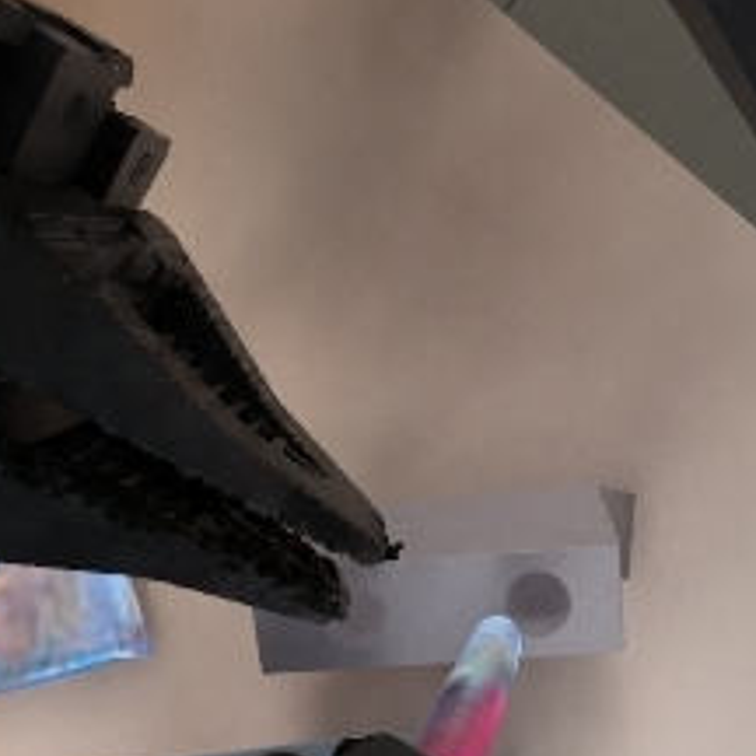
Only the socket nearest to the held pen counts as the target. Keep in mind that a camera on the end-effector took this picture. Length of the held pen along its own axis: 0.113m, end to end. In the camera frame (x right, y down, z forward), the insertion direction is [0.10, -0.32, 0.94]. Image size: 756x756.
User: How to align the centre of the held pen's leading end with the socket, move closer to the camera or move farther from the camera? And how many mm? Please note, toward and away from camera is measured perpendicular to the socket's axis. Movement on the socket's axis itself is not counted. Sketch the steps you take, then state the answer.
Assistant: Leading end at (504, 625), socket at (537, 604)
Gap along the axis ≈ 0.7 mm
Pushed straight in, it lands at (504, 624)
Its miss has a component of 15.7 px farther from the camera
Scale that way ≈ 4.22 px/mm
Offset = 15.7 / 4.22 = 3.7 mm
So: 3.7 mm closer

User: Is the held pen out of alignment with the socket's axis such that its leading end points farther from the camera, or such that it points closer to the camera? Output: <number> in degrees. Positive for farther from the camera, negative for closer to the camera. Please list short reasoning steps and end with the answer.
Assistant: Leading end at (504, 625)
50 mm back along its center line: (468, 711)
If it were straight, that would be at (514, 742)
The difference has a component of 32.3 px closer to the camera
At about 5.07 px/mm, that's 32.3 / 5.07 = 6.4 mm
Its rear end leans asin(6.4 / 50) = 7° that way, so its leading end points farther from the camera
So: 7

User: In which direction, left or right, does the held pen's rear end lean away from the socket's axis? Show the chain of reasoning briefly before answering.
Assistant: Leading end at (504, 625)
50 mm back along its center line: (468, 711)
If it were straight, that would be at (514, 742)
The difference has a component of 41.4 px left
At about 5.72 px/mm, that's 41.4 / 5.72 = 7.2 mm
Its rear end leans asin(7.2 / 50) = 8° that way, so its leading end points right
So: Left
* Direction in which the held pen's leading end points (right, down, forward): [0.26, -0.21, 0.94]
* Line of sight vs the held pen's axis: 19 degrees
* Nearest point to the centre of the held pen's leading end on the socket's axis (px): (538, 606)
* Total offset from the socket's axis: 8.6 mm
